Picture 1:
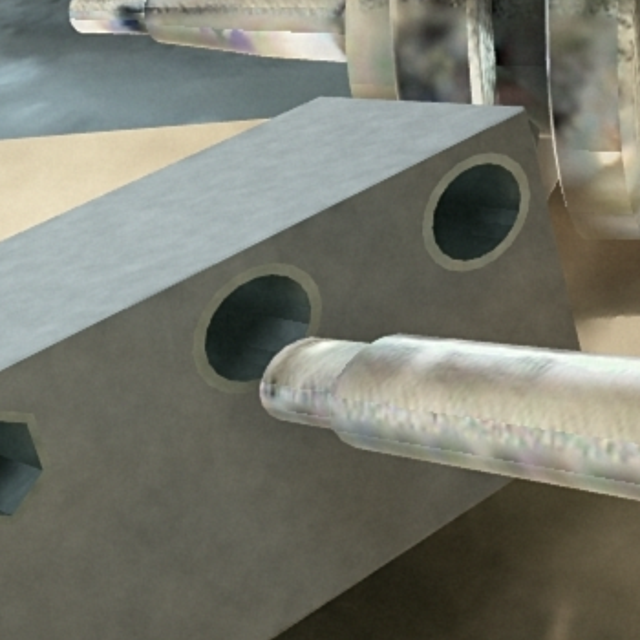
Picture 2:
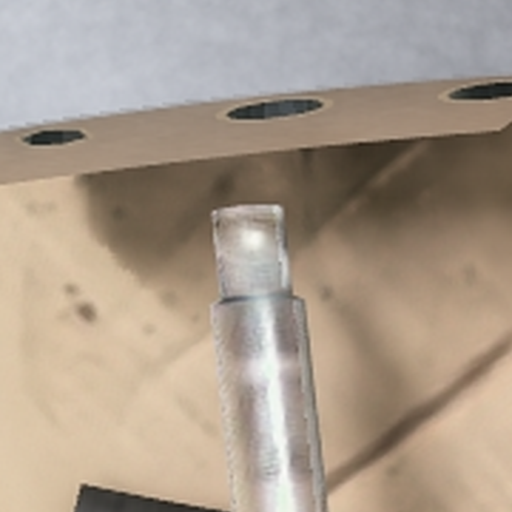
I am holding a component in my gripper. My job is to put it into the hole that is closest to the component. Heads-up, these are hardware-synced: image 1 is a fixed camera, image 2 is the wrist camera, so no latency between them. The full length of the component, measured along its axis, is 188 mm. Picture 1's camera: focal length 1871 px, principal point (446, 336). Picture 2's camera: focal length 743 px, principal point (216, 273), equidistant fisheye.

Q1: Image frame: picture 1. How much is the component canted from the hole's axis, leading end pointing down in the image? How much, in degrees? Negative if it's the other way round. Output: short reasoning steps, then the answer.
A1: Leading end at (300, 378)
50 mm back along its center line: (598, 419)
If it were straight, that would be at (603, 450)
The difference has a component of 29.5 px up in the image
At about 10.06 px/mm, that's 29.5 / 10.06 = 2.9 mm
Its rear end leans asin(2.9 / 50) = 3° that way, so its leading end points down in the image
So: 3

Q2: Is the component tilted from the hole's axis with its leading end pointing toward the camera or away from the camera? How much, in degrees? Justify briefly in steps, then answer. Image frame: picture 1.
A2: Leading end at (300, 378)
50 mm back along its center line: (598, 419)
If it were straight, that would be at (603, 450)
The difference has a component of 10.6 px toward the camera
At about 6.81 px/mm, that's 10.6 / 6.81 = 1.6 mm
Its rear end leans asin(1.6 / 50) = 2° that way, so its leading end points away from the camera
So: 2° away

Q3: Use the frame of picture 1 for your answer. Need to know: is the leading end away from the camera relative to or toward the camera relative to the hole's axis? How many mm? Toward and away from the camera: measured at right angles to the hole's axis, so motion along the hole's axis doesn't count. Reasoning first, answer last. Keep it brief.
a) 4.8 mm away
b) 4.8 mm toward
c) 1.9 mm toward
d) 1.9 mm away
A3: Picture 1: leading end at (300, 378), hole at (259, 327)
Picture 2: leading end at (247, 208), hole at (274, 109)
Let g be the gap along the axis, d the offset away from picture 1's camera, and s the offset downward in picture 1
s ≈ 5.0 mm
In picture 1 it looks 6.1 mm out along the axis: 0.6 g + 0.8 d - 0.01 s = 6.1
In picture 2 it looks 16.4 mm out along the axis: 0.97 g + 0.14 d + 0.19 s = 16.4
Solving: g = 16.6 mm, d = -4.8 mm
So: b
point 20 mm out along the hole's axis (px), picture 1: (357, 348)
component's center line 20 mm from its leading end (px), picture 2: (259, 323)
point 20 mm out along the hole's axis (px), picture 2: (287, 223)
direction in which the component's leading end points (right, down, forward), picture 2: [-0.10, -0.99, 0.09]
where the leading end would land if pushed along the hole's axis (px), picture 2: (237, 115)
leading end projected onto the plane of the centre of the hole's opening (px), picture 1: (221, 359)

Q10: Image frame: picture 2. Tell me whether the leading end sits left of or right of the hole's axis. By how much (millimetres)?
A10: 6.7 mm left

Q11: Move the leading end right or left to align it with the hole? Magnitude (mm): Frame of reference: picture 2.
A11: 6.7 mm right
